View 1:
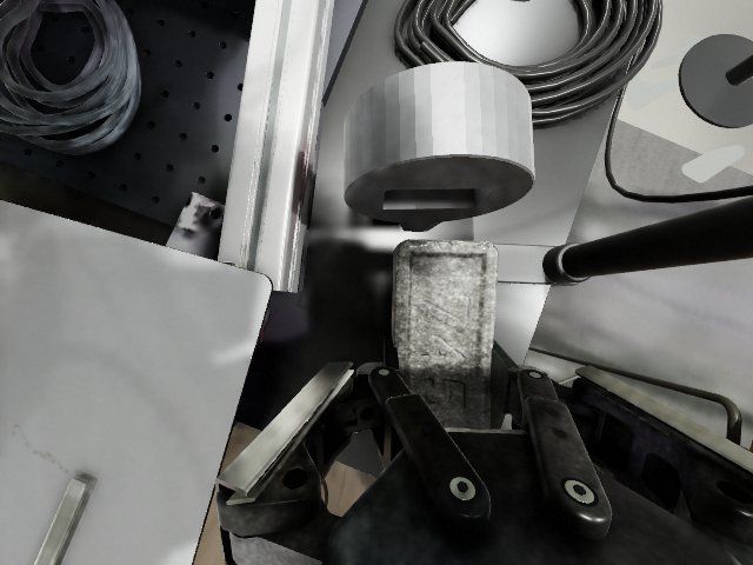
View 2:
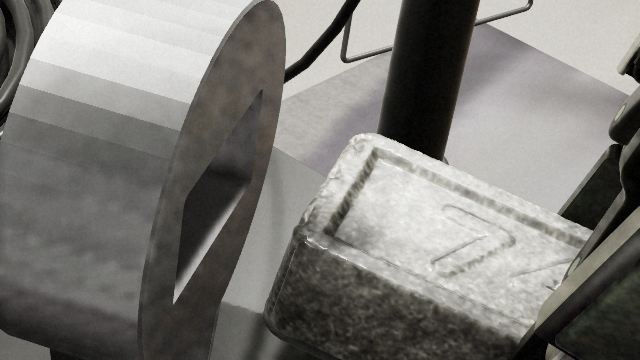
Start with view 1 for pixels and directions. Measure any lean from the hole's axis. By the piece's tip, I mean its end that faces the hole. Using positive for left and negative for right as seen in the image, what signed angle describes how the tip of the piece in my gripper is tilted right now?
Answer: -3°
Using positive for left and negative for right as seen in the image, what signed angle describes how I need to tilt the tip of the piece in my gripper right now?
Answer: 3°
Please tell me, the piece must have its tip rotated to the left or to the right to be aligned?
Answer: To the left.
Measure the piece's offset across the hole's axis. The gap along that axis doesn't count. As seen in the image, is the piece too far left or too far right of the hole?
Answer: Too far right
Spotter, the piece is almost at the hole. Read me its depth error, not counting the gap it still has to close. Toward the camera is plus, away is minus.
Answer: -6 mm
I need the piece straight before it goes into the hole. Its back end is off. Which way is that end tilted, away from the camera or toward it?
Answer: Away from the camera.
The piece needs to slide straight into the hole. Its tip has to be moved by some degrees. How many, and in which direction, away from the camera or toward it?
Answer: 7 degrees, away from the camera.
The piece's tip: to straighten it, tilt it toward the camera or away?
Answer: Away, by 7°.
